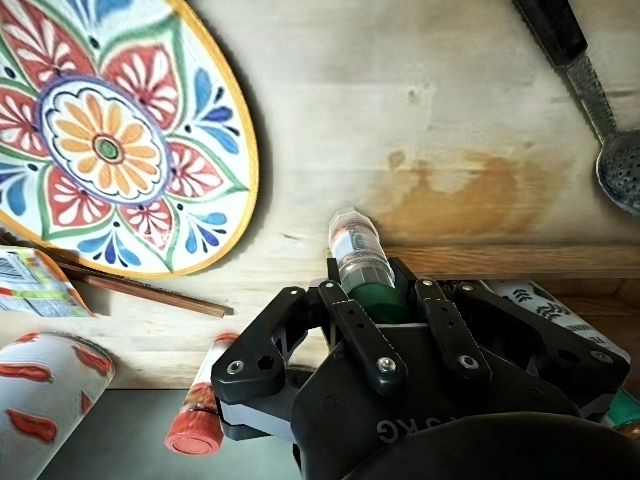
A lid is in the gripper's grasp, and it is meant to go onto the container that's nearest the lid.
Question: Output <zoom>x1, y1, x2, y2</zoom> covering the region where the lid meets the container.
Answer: <zoom>300, 230, 420, 350</zoom>
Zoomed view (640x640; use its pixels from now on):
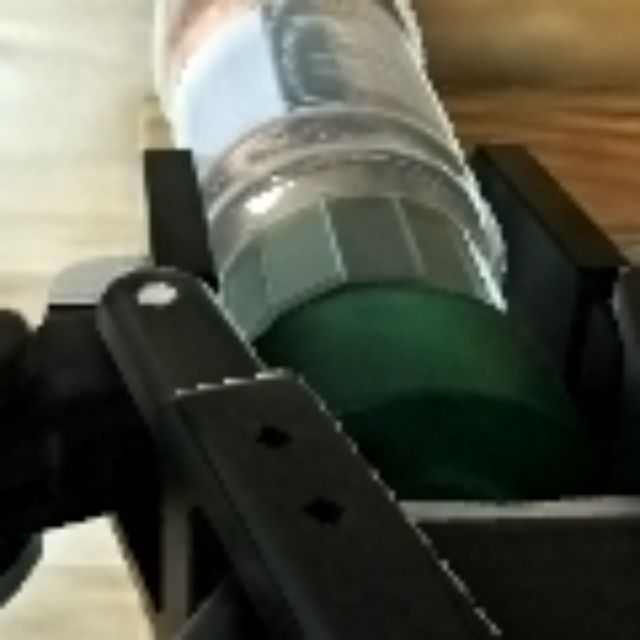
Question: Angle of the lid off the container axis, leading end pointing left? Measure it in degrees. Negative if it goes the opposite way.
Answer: -0.6
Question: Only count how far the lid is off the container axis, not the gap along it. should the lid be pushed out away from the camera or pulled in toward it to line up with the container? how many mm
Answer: pulled in toward the camera, 2.3 mm
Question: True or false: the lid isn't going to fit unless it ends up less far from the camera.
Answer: True
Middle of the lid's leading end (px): (382, 416)
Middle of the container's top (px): (374, 383)
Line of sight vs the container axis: 45.9°
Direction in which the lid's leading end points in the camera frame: [0.00, -0.50, 0.87]
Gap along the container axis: 2.9 mm
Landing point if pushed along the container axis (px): (377, 397)
